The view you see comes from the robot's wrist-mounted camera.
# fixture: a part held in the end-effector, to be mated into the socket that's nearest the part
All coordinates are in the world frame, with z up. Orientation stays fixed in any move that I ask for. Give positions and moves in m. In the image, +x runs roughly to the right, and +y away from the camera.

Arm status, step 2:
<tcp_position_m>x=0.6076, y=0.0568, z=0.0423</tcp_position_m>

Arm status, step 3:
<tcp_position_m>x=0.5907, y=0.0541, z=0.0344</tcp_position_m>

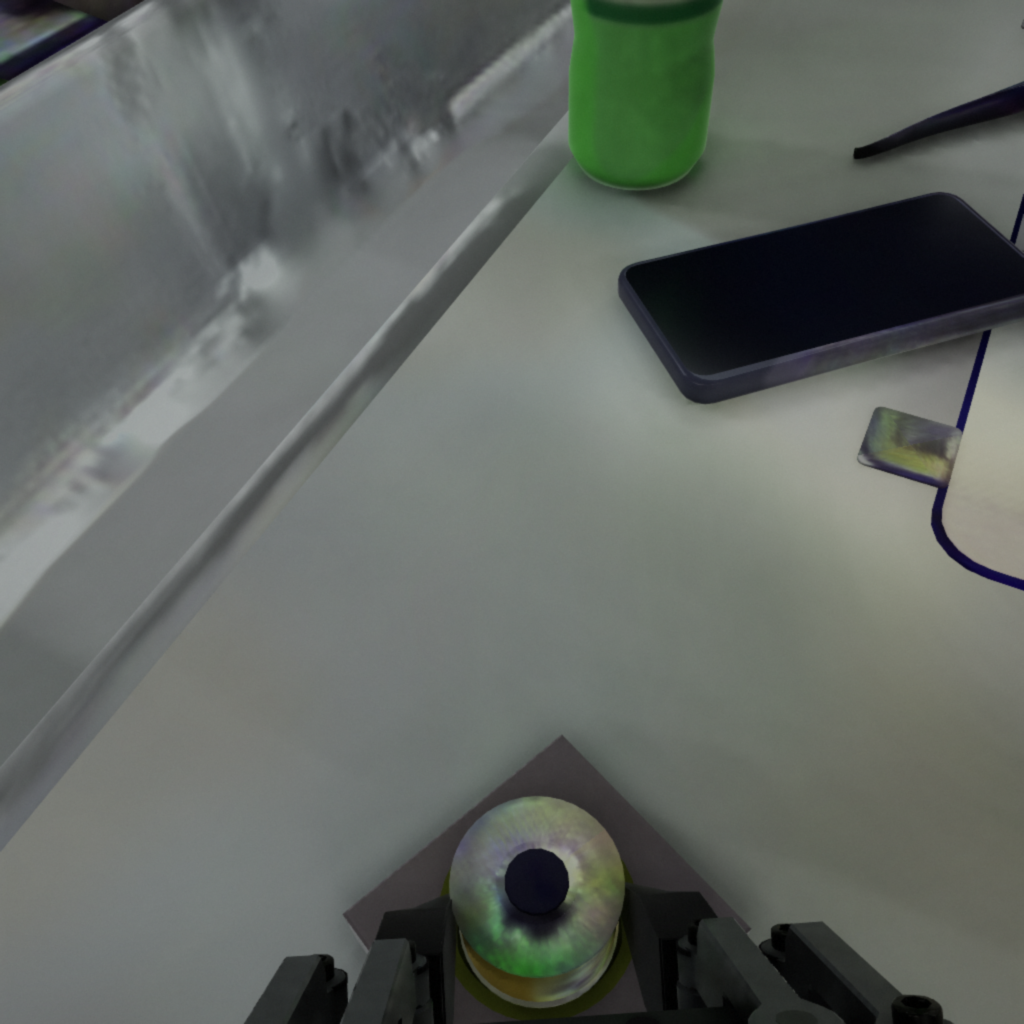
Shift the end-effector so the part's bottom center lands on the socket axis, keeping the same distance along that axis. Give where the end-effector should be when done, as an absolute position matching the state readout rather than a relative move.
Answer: x=0.5912, y=0.0570, z=0.0344
